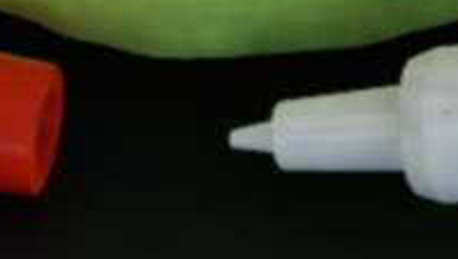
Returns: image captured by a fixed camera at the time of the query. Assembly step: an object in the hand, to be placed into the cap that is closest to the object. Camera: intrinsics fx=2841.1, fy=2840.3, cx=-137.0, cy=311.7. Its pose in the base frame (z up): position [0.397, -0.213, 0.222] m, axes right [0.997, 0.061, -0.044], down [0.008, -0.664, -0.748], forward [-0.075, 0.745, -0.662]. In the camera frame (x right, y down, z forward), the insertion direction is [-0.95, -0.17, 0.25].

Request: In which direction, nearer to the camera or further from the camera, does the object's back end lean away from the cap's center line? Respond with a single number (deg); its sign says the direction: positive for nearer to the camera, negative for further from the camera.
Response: 10.4
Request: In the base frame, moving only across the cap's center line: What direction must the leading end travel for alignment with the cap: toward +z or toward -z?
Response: -z
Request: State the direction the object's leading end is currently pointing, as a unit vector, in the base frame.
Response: [-0.93, 0.24, -0.27]
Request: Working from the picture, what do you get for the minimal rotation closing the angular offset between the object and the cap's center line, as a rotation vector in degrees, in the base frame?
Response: [4, 16, 0]
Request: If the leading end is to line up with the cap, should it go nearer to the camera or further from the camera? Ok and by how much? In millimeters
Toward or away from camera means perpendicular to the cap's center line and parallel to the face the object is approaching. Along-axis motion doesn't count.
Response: further, 2.6 mm
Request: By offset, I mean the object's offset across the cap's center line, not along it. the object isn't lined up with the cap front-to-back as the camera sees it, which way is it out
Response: forward, toward the camera
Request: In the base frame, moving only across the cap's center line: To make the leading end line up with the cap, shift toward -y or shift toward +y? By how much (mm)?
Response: +y, 0.5 mm
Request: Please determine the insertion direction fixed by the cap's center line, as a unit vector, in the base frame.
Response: [-0.97, 0.25, 0.00]
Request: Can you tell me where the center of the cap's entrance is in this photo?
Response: (46, 130)
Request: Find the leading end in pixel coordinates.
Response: (231, 139)
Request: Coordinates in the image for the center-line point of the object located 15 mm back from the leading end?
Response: (354, 130)
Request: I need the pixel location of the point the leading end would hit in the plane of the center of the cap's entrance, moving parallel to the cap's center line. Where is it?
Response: (45, 109)
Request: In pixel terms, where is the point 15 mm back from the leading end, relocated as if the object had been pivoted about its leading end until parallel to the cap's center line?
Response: (357, 159)
